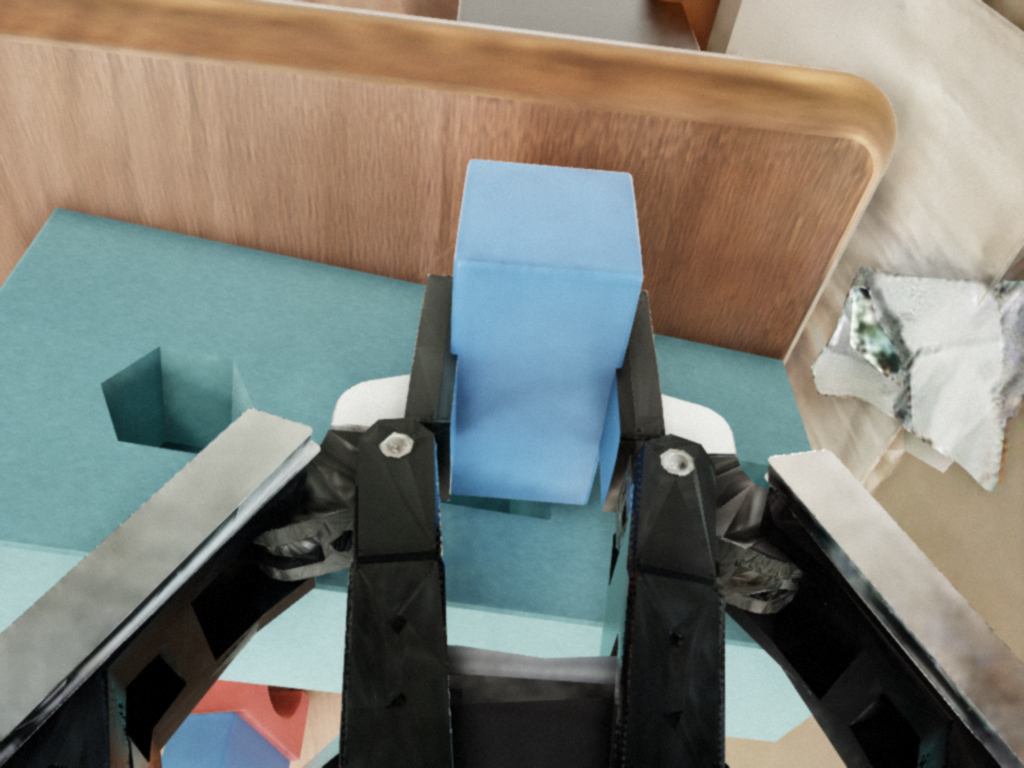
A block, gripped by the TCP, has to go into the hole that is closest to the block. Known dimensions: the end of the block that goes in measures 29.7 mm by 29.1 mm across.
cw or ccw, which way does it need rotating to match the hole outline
ccw

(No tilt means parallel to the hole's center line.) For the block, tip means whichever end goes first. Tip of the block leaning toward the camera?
No

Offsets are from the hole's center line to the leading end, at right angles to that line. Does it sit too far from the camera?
Yes.

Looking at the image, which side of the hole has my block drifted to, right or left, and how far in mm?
Right, 7 mm

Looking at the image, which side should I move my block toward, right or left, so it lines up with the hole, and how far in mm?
Left, 7 mm

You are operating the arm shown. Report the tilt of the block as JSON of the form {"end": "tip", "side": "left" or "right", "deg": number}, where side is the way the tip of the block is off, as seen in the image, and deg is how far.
{"end": "tip", "side": "right", "deg": 10.5}
